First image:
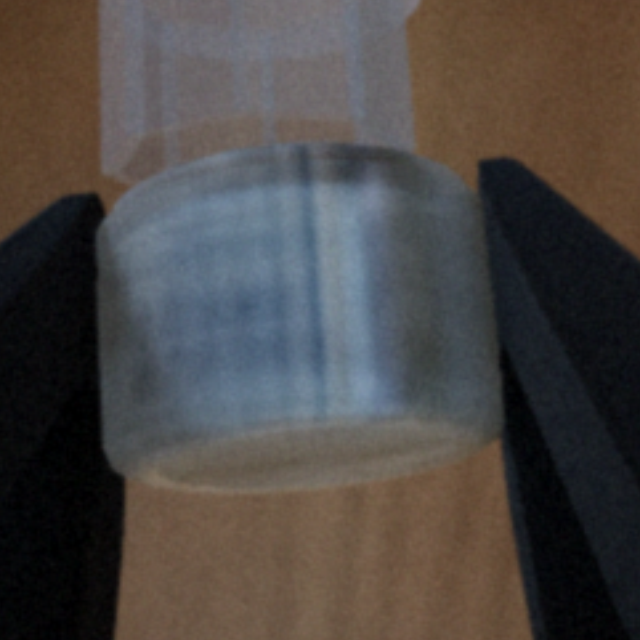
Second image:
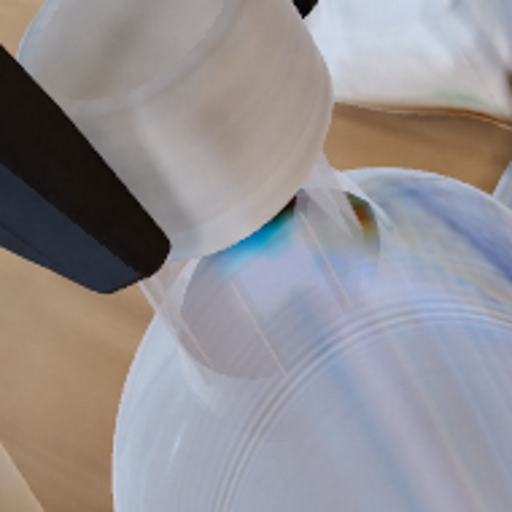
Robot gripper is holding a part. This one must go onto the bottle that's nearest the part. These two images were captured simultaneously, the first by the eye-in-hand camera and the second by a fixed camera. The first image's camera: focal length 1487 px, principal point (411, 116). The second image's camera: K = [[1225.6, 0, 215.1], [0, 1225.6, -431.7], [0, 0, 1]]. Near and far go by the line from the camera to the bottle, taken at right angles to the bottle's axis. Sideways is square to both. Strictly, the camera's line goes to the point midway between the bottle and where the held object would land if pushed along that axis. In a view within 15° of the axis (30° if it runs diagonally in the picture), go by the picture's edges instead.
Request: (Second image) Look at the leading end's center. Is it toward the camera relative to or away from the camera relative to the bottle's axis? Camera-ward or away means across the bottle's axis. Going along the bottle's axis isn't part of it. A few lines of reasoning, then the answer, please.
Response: The second image: leading end at (213, 146), bottle at (212, 187)
The first image: leading end at (291, 205), bottle at (258, 161)
Let g be the gap along the axis, d the offset away from the second image's camera, and s the offset to the right in the second image
s ≈ 2.2 mm
In the second image it looks 3.2 mm out along the axis: 0.7 g + 0.72 d - 0.01 s = 3.2
In the first image it looks 3.5 mm out along the axis: 0.95 g - 0.27 d + 0.14 s = 3.5
Solving: g = 3.6 mm, d = 0.9 mm
Answer: away
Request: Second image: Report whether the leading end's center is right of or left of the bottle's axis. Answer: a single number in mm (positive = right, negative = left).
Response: 2.2
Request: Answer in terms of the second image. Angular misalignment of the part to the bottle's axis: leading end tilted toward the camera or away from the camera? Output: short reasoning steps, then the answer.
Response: If it were straight, the part would be seen about 45° from end-on
It's seen about 49° from end-on
Its tail end leans 49 - 45 = 4° away from the camera, so its leading end points toward the camera
Answer: toward
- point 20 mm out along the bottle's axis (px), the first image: (270, 424)
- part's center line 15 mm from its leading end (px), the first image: (305, 400)
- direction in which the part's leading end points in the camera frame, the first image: [-0.09, -0.92, 0.39]
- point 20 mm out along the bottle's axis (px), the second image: (137, 55)
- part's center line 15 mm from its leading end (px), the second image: (151, 43)
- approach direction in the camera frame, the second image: [0.37, 0.85, 0.38]
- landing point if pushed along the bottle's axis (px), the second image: (225, 168)
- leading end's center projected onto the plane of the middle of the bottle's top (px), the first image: (289, 160)
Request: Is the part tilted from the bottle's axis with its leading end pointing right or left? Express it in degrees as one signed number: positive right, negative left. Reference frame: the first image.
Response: -1
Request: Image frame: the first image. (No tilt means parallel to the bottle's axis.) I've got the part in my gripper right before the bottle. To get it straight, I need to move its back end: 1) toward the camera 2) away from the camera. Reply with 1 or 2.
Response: 2
